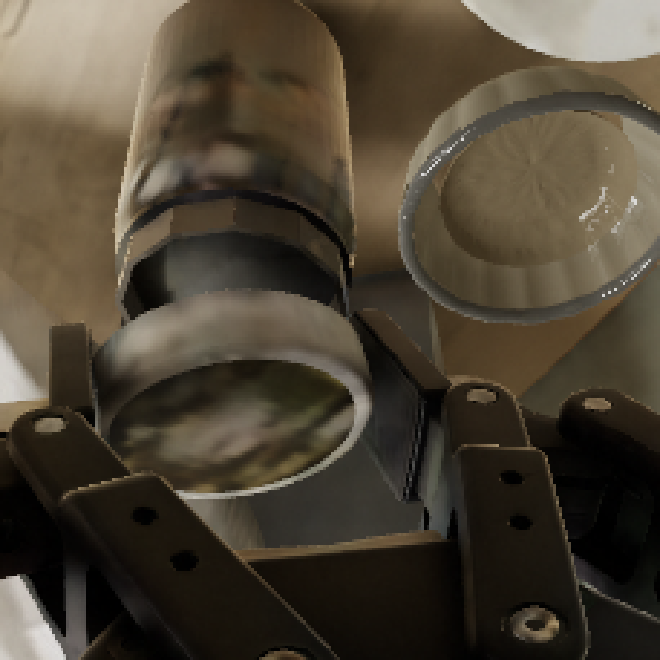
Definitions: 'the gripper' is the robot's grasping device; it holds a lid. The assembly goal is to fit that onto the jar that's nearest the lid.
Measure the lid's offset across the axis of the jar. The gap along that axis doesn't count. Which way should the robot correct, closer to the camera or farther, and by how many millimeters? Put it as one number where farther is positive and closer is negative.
+2 mm
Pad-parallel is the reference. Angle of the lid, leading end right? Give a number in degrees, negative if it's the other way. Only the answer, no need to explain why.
1
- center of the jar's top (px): (231, 309)
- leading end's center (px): (225, 380)
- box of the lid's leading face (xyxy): [85, 286, 361, 453]
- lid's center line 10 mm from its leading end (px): (231, 425)
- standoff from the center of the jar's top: 19 mm
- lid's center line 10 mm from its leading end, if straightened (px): (220, 425)
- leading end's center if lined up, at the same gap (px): (224, 386)
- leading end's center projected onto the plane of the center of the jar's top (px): (231, 303)
